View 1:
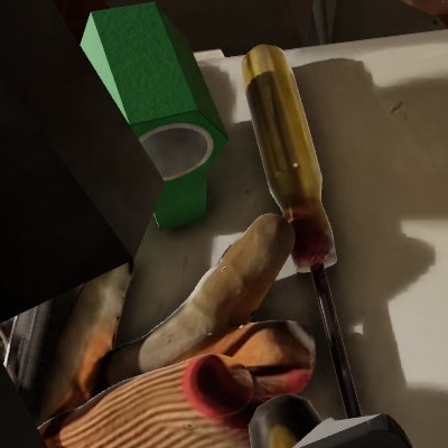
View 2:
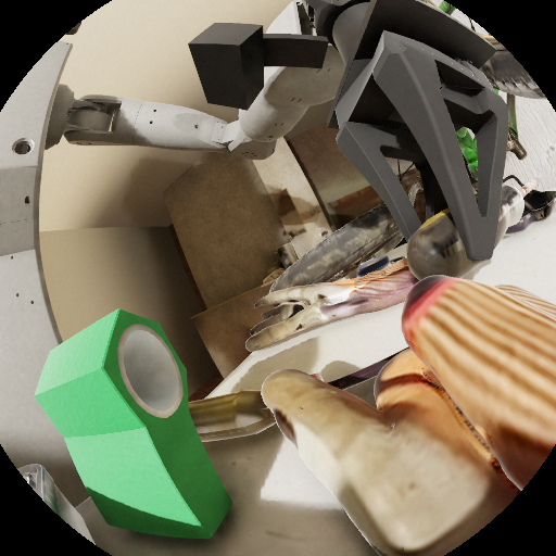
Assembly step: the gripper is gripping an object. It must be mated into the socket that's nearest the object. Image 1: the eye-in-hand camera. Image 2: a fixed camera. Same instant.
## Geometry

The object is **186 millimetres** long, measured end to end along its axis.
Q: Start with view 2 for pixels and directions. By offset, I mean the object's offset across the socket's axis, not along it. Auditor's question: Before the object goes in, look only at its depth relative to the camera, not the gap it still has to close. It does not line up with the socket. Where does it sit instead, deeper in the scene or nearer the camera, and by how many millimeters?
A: Deeper in the scene, 3 mm
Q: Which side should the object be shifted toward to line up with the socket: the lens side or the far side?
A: the lens side
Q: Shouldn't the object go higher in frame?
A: Yes
